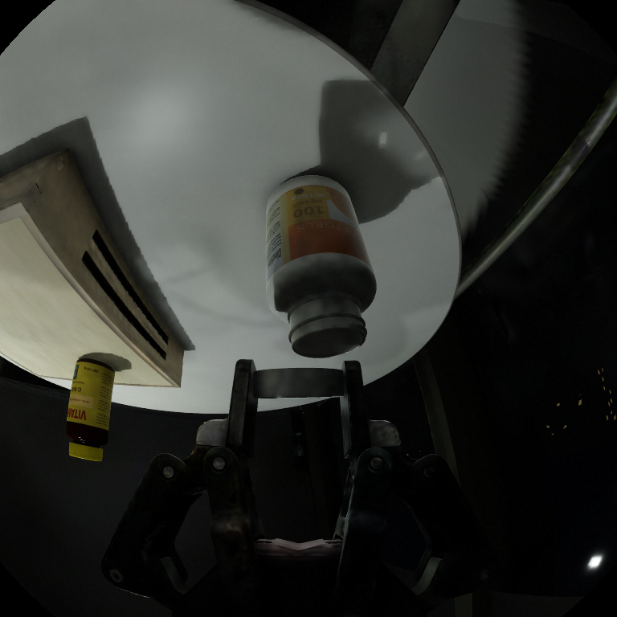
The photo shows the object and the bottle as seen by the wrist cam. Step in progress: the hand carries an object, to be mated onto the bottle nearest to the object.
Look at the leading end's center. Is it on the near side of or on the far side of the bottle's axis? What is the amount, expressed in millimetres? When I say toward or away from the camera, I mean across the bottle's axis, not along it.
near side, 1 mm
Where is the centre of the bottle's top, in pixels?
(329, 344)
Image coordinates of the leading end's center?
(298, 373)
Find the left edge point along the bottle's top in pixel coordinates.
(291, 349)
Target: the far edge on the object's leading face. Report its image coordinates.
(301, 377)
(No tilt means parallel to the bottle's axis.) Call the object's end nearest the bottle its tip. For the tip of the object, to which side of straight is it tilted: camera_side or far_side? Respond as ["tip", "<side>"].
["tip", "camera_side"]
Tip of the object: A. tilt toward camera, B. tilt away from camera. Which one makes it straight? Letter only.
B
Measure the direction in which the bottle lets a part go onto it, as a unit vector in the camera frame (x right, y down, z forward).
[-0.09, -0.85, 0.51]
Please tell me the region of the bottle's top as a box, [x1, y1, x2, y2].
[291, 327, 366, 358]
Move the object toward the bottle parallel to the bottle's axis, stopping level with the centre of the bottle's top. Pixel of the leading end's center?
(296, 347)
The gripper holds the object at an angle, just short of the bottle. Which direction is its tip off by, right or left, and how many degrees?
Right, 5 degrees
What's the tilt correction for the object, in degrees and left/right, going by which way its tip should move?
5° left
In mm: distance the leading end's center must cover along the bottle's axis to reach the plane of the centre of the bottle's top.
13 mm
